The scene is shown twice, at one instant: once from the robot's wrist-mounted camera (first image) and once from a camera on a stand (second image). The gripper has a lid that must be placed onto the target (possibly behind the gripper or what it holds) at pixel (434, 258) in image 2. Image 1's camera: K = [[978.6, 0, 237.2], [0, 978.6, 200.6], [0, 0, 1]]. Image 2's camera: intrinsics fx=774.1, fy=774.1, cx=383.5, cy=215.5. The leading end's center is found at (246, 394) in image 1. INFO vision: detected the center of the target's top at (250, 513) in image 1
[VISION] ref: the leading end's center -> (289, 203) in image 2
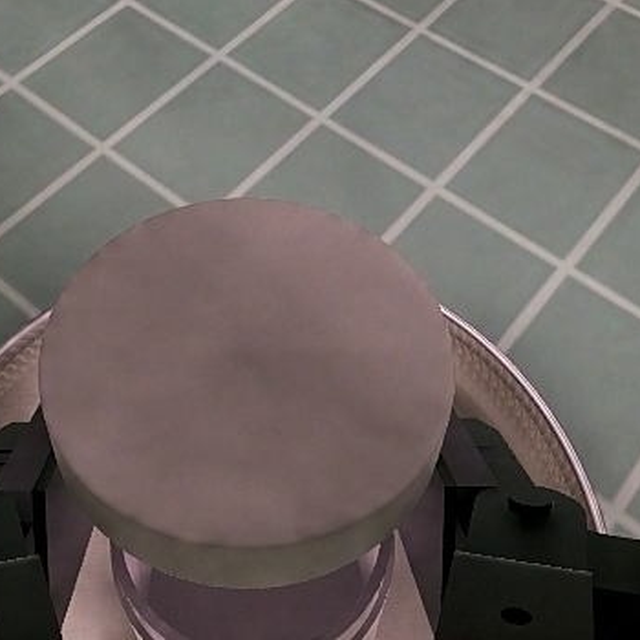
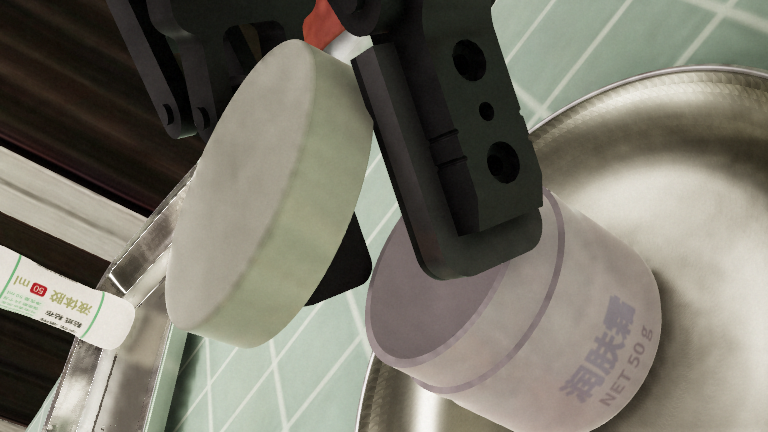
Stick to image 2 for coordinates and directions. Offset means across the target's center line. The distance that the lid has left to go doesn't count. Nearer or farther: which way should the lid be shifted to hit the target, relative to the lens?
Farther
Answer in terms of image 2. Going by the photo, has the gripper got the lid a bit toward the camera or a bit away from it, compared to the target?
A bit toward the camera, 1.6 mm.
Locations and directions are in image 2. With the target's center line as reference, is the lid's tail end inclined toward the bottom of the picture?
yes
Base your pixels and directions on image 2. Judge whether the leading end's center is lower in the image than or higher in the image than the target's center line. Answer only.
lower
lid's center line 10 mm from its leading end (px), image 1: (246, 352)
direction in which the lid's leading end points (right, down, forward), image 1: [0.01, 0.69, 0.73]
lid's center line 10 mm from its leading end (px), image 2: (238, 182)
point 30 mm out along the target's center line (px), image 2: (310, 189)
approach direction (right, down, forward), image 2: [0.78, 0.44, 0.44]
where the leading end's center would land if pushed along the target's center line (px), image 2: (428, 279)
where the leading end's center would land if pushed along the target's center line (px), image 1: (250, 486)
